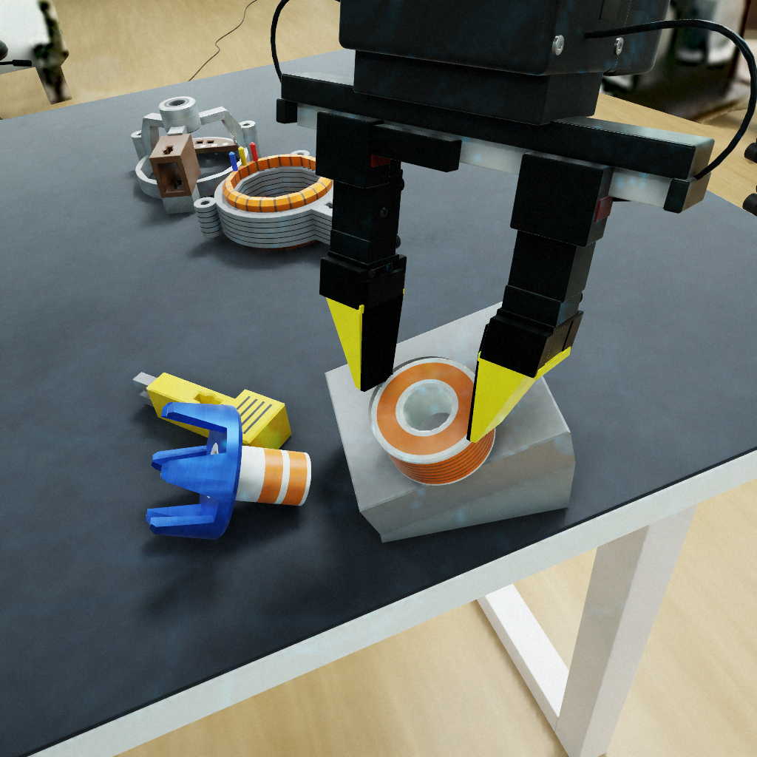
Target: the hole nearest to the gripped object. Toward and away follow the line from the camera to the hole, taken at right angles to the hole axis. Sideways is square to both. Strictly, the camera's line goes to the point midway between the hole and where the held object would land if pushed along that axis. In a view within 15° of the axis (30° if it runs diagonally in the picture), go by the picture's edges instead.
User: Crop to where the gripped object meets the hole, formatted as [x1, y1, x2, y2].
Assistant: [350, 290, 650, 590]
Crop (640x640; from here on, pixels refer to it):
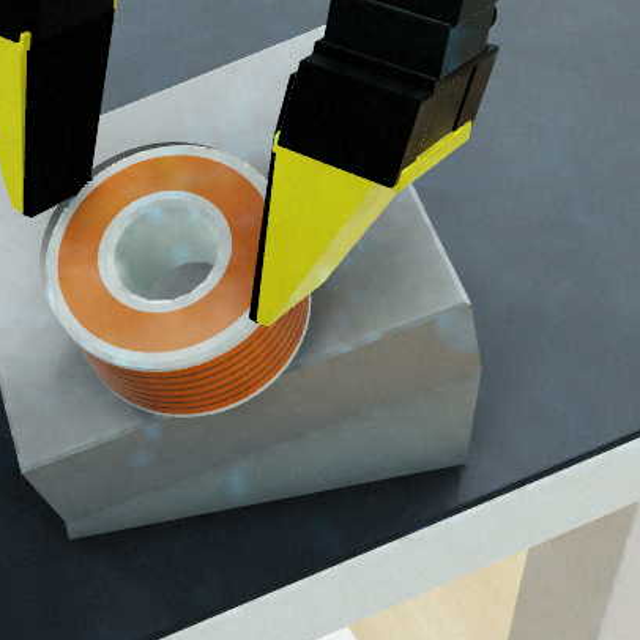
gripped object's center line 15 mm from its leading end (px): [175, 272]
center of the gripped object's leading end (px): [194, 308]
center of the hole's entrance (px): [155, 245]
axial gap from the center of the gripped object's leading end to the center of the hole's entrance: 1.7 mm
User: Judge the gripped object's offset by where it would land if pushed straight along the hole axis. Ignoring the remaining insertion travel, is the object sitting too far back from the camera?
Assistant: No.
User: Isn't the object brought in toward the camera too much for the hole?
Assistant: Yes
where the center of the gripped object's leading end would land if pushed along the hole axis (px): [196, 312]
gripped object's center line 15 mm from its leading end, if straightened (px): [175, 271]
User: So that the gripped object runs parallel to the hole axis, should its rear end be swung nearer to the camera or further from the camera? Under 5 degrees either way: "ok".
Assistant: ok
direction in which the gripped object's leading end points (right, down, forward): [0.30, 0.50, 0.81]
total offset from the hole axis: 17.5 mm
